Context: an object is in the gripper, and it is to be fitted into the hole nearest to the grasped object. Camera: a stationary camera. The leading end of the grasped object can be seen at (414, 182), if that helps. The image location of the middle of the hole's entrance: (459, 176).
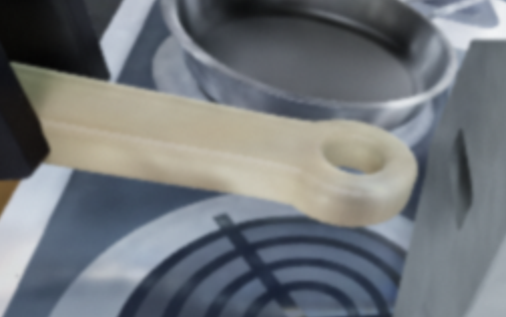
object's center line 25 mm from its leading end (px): (296, 162)
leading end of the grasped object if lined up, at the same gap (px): (412, 169)
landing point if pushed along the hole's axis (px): (462, 189)
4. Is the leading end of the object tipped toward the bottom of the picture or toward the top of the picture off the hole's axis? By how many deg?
down, 1 degree
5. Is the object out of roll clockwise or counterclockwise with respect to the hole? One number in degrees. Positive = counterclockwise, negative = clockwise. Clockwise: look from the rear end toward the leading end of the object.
4
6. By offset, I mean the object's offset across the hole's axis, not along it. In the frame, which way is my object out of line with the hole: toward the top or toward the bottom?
bottom
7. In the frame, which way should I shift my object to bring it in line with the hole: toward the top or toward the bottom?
top
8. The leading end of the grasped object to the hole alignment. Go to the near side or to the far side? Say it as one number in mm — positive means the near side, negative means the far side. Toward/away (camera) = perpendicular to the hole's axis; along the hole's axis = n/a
-4.1
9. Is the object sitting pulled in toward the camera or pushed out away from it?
Pulled in toward the camera, 4.1 mm.
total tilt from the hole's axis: 4 degrees
